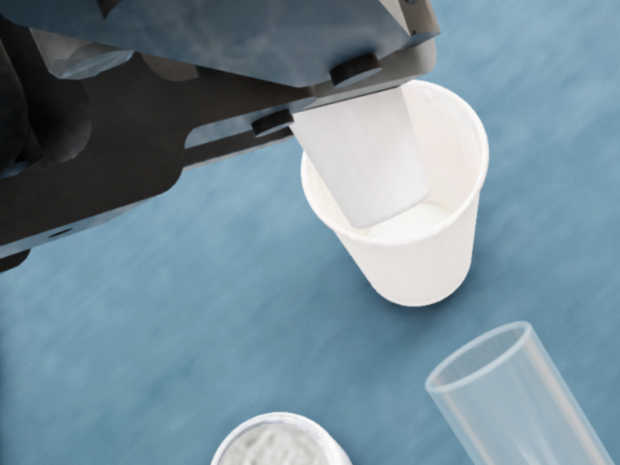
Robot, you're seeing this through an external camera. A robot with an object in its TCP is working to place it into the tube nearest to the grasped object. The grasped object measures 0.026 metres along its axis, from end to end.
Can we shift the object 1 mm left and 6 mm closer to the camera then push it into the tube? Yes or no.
No. Tilt the object's rear end 7.5° left and 5.9° farther from the camera, pivoting on its leading end. Then make that move, and slide it straight in.
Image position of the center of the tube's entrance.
(475, 353)
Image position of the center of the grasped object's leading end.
(392, 211)
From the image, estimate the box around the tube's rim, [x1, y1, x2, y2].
[429, 323, 523, 384]
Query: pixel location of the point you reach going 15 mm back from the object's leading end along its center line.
(355, 129)
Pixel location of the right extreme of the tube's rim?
(522, 325)
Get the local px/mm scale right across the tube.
5.8
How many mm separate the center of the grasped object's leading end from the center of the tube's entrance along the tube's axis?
28 mm
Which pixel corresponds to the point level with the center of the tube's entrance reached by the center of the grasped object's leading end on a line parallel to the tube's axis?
(475, 344)
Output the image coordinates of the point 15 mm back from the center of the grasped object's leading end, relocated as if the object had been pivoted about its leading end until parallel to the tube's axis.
(345, 135)
